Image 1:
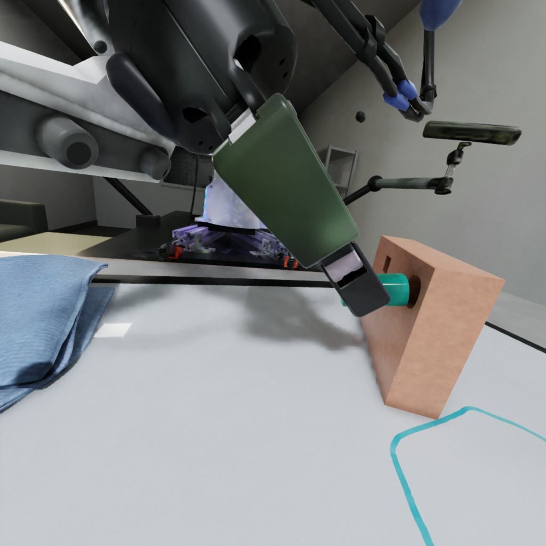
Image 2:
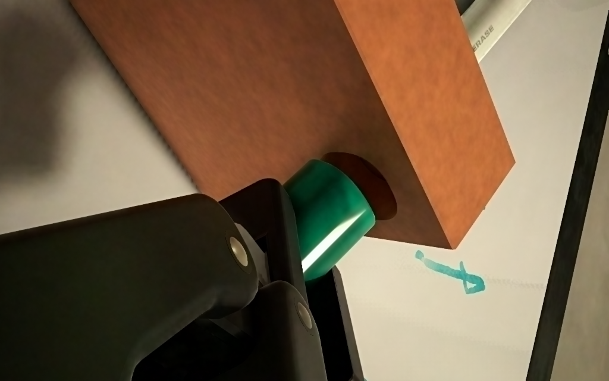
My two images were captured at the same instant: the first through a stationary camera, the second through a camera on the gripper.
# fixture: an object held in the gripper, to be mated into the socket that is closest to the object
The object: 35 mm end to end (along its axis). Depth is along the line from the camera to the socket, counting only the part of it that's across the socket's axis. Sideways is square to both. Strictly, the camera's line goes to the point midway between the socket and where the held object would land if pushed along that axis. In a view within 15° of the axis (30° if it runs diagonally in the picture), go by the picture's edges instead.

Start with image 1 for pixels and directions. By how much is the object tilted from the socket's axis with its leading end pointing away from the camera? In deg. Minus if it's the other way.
-1

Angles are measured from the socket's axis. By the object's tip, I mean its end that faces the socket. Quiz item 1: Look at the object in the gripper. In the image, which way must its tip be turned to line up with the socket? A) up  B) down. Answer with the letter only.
B

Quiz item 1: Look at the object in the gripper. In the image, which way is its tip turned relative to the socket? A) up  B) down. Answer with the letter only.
A

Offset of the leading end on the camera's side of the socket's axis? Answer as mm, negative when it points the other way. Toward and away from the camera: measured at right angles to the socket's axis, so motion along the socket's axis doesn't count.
-2

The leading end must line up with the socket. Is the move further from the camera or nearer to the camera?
Nearer
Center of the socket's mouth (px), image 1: (411, 291)
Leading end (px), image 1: (403, 289)
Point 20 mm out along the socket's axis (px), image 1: (375, 284)
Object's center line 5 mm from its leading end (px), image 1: (393, 289)
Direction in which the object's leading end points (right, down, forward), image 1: [0.98, -0.04, -0.19]
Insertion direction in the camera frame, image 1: [0.97, 0.19, -0.18]
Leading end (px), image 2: (342, 191)
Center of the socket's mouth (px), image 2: (357, 186)
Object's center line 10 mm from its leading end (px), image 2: (309, 223)
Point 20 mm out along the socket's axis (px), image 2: (302, 250)
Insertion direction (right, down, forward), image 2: [0.59, -0.65, 0.48]
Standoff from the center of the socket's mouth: 4 mm
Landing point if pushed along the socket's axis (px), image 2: (352, 180)
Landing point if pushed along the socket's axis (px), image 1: (410, 290)

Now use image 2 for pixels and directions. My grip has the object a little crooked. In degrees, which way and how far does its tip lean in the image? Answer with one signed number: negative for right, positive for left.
-5°

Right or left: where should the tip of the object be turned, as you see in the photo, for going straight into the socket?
left
